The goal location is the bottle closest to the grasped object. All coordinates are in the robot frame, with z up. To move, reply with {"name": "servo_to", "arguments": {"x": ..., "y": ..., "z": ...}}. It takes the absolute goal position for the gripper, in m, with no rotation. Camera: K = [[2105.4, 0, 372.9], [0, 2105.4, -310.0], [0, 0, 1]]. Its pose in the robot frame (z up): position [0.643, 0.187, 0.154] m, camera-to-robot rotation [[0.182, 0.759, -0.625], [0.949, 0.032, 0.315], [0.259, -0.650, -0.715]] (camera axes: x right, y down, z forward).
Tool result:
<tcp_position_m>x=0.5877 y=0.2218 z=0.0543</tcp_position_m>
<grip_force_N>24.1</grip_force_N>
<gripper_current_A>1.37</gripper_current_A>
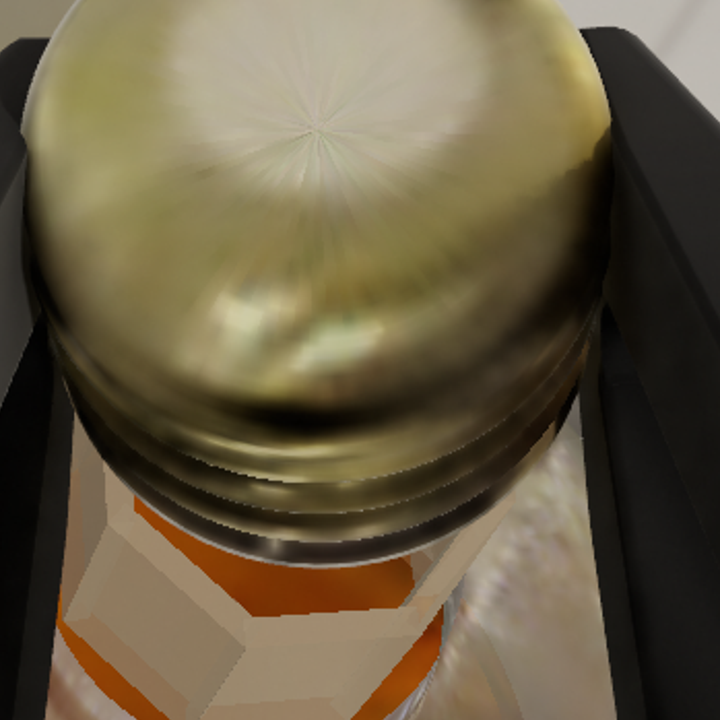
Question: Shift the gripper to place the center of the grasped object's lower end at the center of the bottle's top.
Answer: {"name": "servo_to", "arguments": {"x": 0.5936, "y": 0.2210, "z": 0.0498}}

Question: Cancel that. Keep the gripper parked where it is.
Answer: {"name": "servo_to", "arguments": {"x": 0.5877, "y": 0.2218, "z": 0.0543}}
